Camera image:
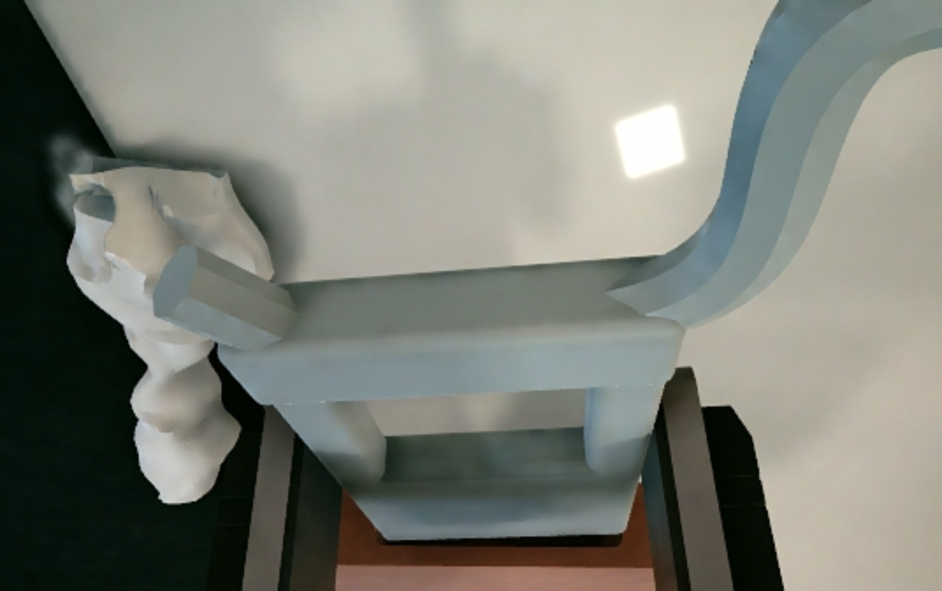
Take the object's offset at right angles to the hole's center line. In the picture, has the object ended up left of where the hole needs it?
No
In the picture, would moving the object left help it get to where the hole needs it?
Yes
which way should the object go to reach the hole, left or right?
left
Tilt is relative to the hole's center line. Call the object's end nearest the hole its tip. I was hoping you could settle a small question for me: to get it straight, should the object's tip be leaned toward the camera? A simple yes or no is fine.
Yes
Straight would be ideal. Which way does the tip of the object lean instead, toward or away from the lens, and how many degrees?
Away from the lens, 7.6°
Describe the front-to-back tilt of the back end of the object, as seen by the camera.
Leaning toward the camera
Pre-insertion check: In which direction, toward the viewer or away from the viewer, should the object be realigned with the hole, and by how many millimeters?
Away from the viewer, 1.6 mm
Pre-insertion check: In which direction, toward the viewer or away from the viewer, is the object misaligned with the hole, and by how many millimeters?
Toward the viewer, 1.6 mm
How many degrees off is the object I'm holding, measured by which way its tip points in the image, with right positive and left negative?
6.4°
